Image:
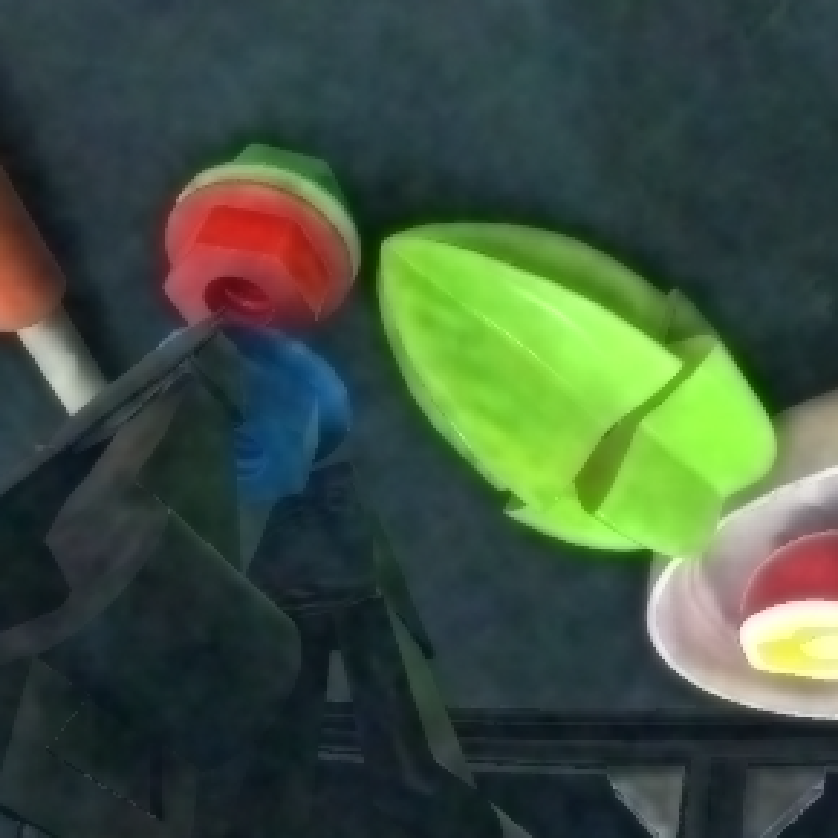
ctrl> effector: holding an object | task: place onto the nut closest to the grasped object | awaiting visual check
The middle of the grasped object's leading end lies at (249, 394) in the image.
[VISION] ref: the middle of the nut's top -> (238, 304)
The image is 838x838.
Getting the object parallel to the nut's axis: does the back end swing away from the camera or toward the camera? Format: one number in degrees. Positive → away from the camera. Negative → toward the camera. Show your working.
If it were straight, the object would be seen about 53° from end-on
It's seen about 49° from end-on
Its back end leans 53 - 49 = 4° toward the camera, so its leading end points away from the camera
Final answer: 4
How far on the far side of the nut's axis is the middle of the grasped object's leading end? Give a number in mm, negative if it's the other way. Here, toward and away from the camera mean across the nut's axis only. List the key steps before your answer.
Leading end at (249, 394), nut at (238, 304)
Gap along the axis ≈ 13.0 mm
Pushed straight on, it lands at (270, 338)
Its miss has a component of 20.2 px away from the camera
Scale that way ≈ 3.81 px/mm
Offset = 20.2 / 3.81 = 5.3 mm
Final answer: 5.3
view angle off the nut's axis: 48°
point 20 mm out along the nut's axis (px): (201, 392)
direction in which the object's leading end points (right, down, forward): [0.25, -0.73, 0.64]
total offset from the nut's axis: 9.0 mm
